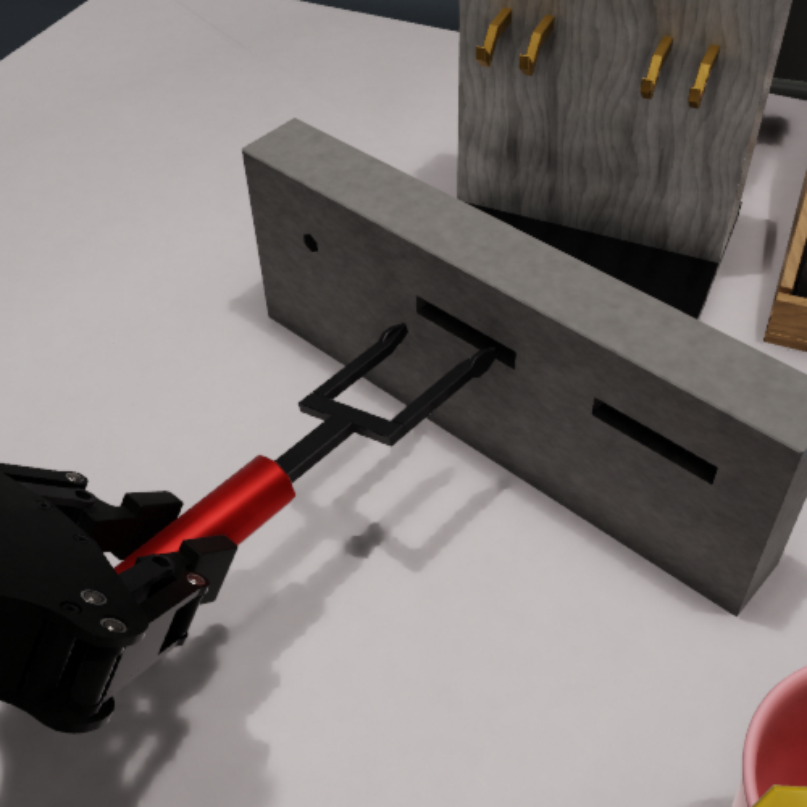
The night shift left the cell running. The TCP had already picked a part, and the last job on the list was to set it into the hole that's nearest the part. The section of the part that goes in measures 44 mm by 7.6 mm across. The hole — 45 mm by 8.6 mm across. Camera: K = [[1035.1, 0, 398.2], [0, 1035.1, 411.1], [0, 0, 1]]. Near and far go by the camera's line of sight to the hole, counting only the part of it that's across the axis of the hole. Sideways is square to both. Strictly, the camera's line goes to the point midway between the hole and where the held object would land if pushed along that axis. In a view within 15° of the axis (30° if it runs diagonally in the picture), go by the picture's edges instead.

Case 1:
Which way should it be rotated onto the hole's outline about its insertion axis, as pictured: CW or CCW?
CW

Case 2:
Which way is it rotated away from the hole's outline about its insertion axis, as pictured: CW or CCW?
CCW

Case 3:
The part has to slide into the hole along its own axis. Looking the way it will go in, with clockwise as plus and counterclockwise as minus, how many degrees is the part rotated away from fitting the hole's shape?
-18°

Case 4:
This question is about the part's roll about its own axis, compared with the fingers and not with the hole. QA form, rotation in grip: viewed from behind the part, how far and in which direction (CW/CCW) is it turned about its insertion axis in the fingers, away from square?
17° CCW

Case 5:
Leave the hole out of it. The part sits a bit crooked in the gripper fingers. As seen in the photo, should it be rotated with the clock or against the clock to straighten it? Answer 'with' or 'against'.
with

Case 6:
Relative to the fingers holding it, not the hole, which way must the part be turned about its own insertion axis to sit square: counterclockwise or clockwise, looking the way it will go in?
Clockwise

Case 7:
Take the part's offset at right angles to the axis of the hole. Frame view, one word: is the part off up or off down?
up

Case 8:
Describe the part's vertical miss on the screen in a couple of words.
Too far up

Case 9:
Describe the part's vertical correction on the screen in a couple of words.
Move it down
